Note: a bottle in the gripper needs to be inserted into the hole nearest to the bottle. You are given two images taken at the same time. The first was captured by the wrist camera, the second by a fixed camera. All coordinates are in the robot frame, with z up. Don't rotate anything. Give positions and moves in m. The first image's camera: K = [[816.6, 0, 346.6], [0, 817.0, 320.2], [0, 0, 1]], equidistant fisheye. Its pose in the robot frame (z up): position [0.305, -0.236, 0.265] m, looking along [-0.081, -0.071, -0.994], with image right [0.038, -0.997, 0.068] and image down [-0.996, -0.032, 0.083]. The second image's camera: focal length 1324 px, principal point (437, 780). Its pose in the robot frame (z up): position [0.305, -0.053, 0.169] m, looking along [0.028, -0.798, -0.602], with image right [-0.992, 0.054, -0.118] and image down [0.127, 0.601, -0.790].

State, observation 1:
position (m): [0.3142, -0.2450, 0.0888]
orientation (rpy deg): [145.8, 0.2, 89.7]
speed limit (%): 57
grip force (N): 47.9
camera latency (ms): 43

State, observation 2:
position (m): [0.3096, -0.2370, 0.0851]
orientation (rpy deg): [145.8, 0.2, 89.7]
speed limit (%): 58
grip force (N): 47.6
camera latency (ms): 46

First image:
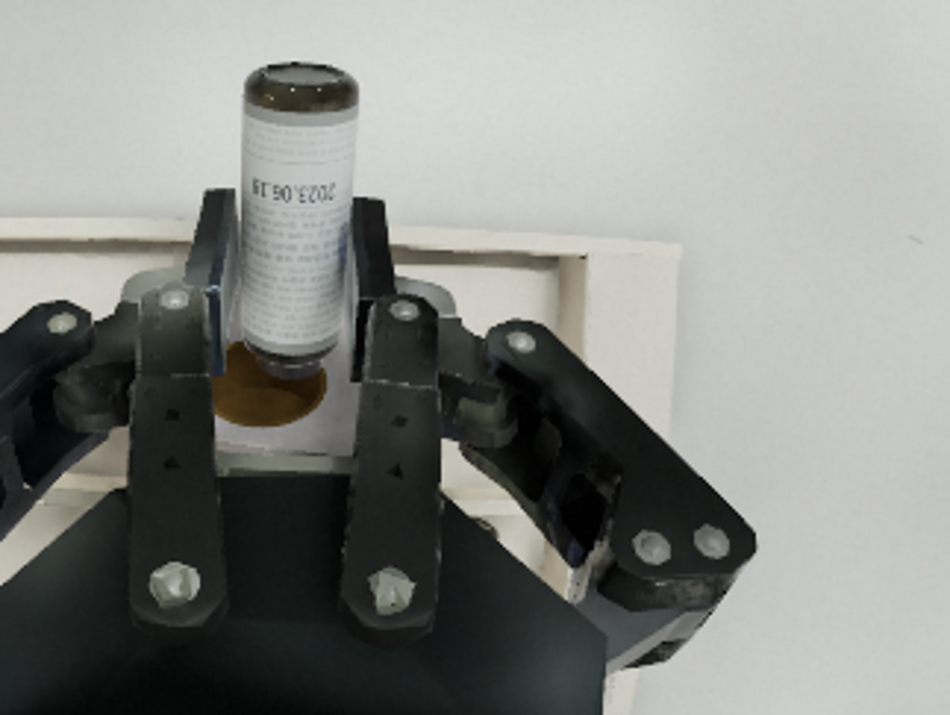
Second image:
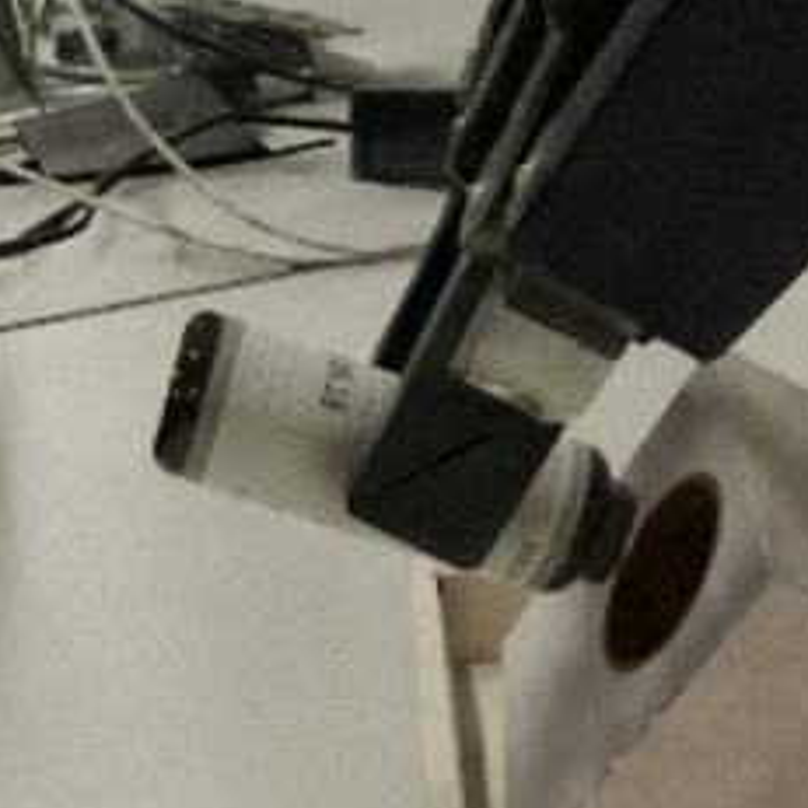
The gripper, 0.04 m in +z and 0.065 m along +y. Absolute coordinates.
[0.3096, -0.1720, 0.1251]
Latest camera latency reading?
46 ms
